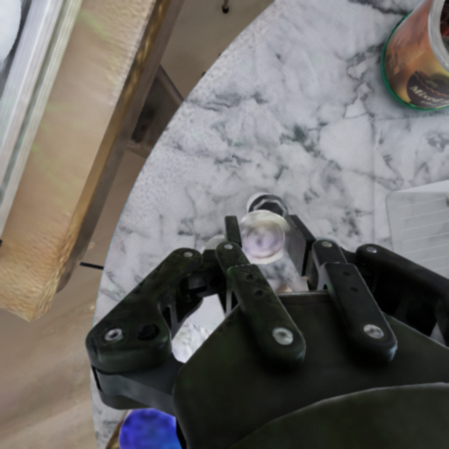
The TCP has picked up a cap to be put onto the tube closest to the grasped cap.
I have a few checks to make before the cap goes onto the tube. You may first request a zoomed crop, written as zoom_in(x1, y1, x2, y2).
zoom_in(200, 180, 300, 280)
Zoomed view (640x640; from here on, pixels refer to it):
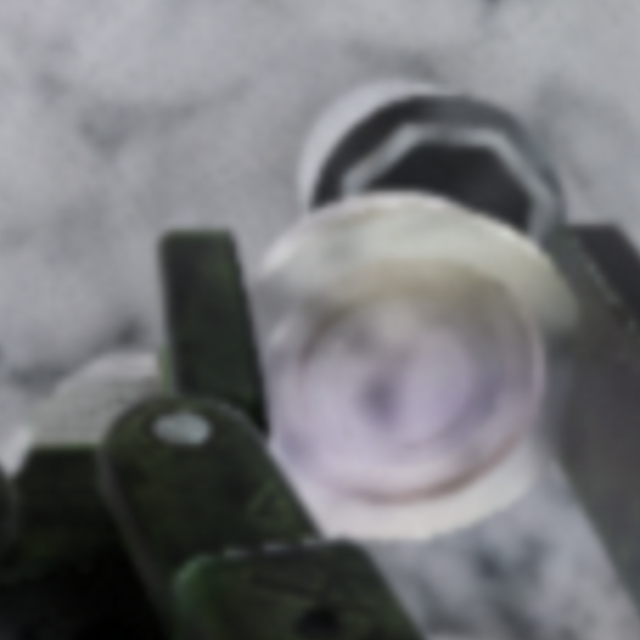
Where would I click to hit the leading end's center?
(383,321)
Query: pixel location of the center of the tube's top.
(448,236)
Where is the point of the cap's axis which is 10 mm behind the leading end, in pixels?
(398,370)
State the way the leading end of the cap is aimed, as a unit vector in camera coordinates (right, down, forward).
[-0.02, -0.45, 0.89]
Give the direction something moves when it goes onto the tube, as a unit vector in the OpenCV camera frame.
[0.07, -0.14, 0.99]
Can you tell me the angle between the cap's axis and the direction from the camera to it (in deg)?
29°
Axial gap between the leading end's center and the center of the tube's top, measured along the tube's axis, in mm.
Can't tell exactly from nearly end-on: roughly 3 to 22 mm. A side view would help.
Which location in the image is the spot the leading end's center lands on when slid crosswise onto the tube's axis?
(456,246)
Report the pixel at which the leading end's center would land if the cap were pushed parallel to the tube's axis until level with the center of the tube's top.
(378,308)
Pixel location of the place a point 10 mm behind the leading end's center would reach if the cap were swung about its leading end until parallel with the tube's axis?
(389,338)
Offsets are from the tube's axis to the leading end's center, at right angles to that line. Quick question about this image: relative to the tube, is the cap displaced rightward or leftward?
It's displaced leftward.
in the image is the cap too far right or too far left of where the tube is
too far left
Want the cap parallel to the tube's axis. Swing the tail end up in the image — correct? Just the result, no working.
Yes
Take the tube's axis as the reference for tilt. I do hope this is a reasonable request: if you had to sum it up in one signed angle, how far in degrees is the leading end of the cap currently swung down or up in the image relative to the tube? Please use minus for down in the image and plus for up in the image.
+19°
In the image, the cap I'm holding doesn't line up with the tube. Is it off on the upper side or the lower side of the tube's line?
lower
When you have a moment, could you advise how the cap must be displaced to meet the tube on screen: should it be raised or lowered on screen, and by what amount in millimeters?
Raised, 7.6 mm
